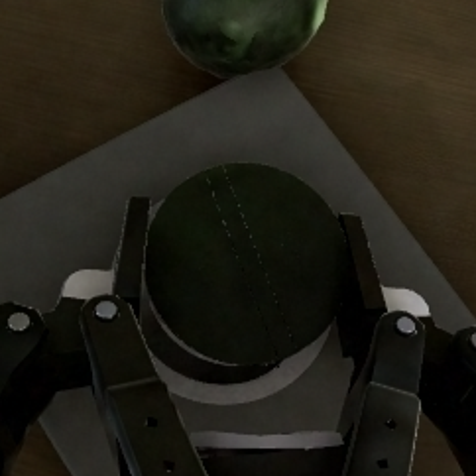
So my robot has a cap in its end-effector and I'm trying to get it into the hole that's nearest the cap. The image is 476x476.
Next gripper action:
Swing the cap's top 3 deg left and 4 deg up in the image, pivoting on its bottom. Shift the cap 4 mm left and 4 mm down in the image. Then slide it straight in.
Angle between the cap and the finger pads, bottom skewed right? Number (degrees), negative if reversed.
0
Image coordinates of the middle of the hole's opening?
[222, 290]
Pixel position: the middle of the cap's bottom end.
[238, 273]
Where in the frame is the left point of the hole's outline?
[127, 284]
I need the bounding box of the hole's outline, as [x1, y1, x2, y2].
[127, 202, 315, 384]
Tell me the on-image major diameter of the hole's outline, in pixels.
189 px
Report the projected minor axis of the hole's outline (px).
181 px
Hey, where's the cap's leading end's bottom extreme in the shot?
[235, 366]
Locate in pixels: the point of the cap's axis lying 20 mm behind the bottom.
[248, 261]
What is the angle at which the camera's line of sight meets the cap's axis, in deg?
12 deg
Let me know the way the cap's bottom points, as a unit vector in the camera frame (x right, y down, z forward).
[-0.19, 0.42, 0.89]
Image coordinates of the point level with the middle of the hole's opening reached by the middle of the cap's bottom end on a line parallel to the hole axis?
[236, 277]
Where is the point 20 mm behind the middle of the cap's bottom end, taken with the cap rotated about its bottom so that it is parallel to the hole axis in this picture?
[244, 256]
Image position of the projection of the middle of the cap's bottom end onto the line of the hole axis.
[224, 286]
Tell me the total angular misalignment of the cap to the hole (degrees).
5 deg
